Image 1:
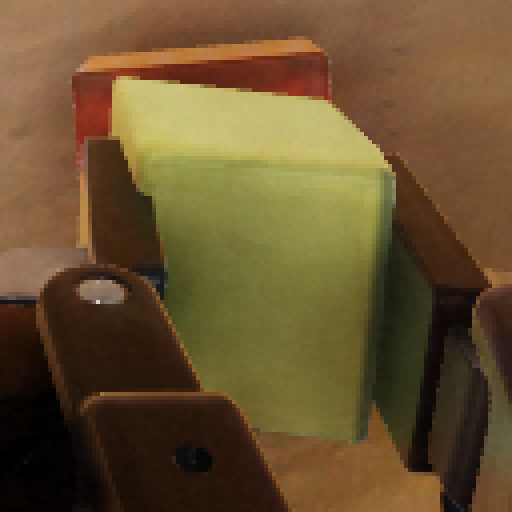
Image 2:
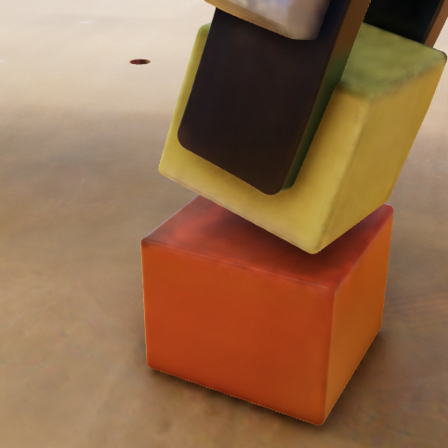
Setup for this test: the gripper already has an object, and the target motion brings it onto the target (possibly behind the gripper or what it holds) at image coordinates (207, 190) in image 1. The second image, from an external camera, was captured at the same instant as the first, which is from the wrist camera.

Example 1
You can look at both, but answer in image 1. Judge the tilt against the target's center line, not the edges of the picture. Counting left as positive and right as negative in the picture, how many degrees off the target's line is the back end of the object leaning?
-2°

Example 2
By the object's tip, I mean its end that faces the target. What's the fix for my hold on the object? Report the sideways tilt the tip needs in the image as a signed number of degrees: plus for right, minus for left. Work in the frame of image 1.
2°

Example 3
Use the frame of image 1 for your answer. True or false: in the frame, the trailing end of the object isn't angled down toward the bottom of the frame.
False

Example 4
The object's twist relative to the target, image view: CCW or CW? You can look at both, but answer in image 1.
CW

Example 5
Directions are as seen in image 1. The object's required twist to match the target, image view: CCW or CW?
CCW
